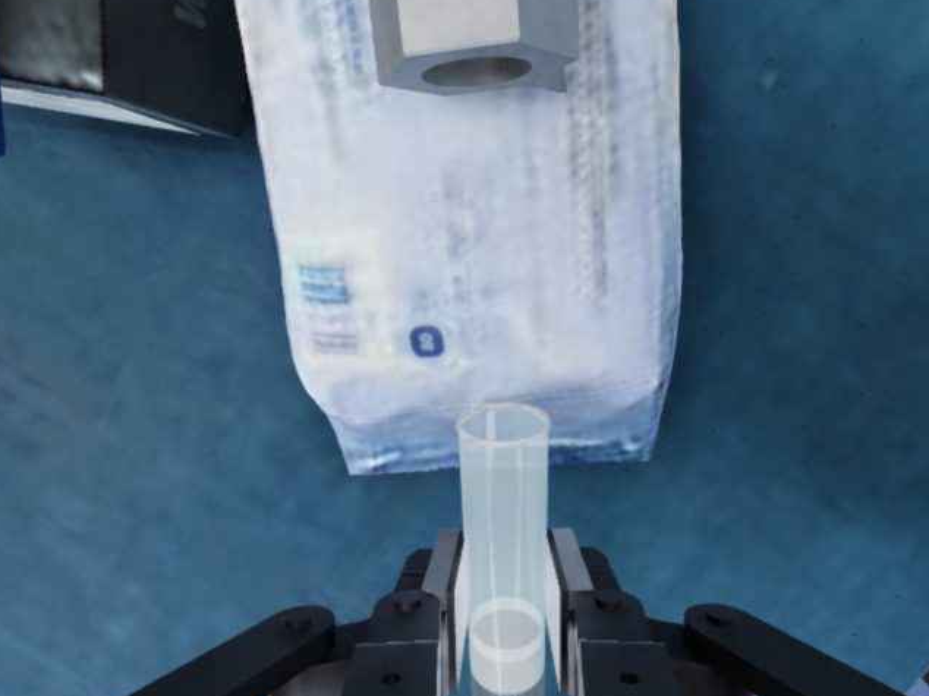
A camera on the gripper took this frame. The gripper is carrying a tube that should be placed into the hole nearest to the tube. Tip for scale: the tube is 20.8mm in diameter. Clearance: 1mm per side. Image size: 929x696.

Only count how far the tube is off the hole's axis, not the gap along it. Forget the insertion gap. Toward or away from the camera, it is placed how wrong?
Too much toward the camera
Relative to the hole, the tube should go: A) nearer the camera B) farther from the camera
B
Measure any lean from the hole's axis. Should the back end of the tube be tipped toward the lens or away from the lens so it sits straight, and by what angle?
Toward the lens, 8°
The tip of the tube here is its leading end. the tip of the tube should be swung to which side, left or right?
left
